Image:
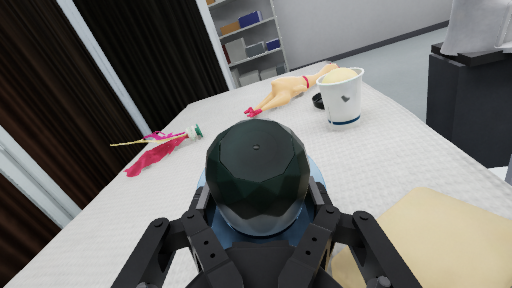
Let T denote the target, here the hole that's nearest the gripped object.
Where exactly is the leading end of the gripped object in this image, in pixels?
(259, 188)
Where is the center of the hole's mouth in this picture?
(260, 192)
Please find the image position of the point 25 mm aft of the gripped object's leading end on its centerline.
(258, 176)
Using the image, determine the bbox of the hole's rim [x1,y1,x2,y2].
[218, 154, 303, 239]
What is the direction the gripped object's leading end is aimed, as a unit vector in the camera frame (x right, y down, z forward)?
[0.05, 0.55, 0.83]
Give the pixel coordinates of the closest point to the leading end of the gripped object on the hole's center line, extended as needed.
(260, 189)
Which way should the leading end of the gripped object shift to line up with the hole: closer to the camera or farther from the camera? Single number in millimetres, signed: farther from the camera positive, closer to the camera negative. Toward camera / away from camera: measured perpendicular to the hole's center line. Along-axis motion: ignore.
-0.8
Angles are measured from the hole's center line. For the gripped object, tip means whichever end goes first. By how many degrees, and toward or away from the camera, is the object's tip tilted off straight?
6 degrees, toward the camera.
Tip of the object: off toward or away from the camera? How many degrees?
Toward, 6°
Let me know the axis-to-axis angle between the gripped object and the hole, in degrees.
6
